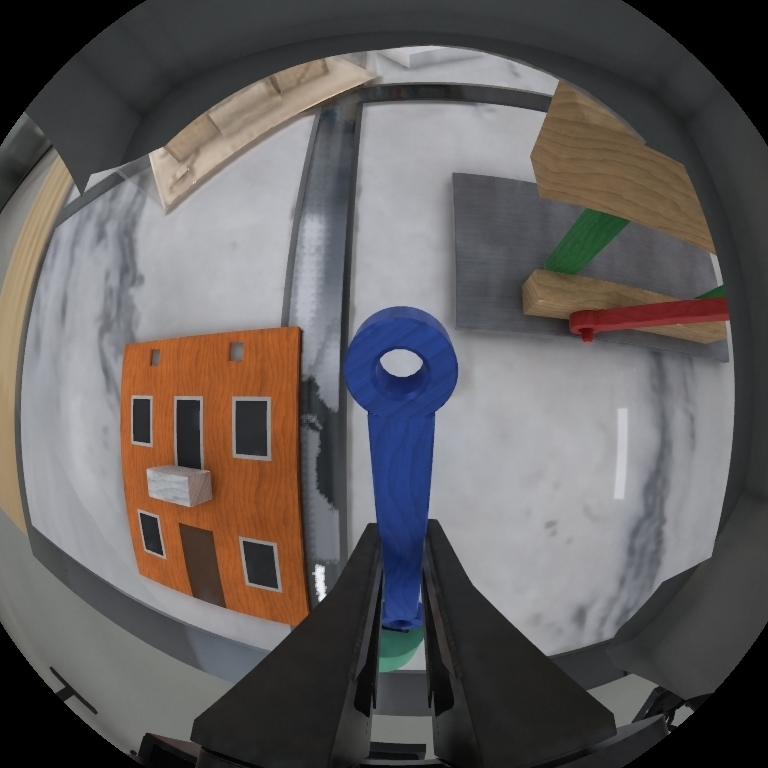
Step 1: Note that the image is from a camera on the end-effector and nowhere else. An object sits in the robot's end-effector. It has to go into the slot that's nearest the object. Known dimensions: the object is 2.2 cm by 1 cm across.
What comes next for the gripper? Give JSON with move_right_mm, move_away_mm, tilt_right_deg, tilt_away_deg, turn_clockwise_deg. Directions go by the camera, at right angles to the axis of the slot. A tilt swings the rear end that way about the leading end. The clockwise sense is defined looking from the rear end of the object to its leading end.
{"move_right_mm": -8.2, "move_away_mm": -0.3, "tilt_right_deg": 6, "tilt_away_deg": 5, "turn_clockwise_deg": 4}

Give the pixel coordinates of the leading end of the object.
(401, 621)

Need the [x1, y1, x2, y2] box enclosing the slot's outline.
[362, 608, 408, 631]

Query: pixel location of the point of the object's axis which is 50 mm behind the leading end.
(402, 582)

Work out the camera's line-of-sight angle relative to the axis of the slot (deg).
23°

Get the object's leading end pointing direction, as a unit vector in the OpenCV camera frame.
[0.04, 0.89, 0.46]

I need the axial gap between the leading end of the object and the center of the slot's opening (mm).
3.0 mm

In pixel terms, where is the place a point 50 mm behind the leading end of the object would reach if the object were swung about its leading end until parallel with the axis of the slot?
(417, 576)

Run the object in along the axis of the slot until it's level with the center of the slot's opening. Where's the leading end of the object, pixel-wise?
(401, 623)

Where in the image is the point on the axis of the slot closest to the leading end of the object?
(386, 618)
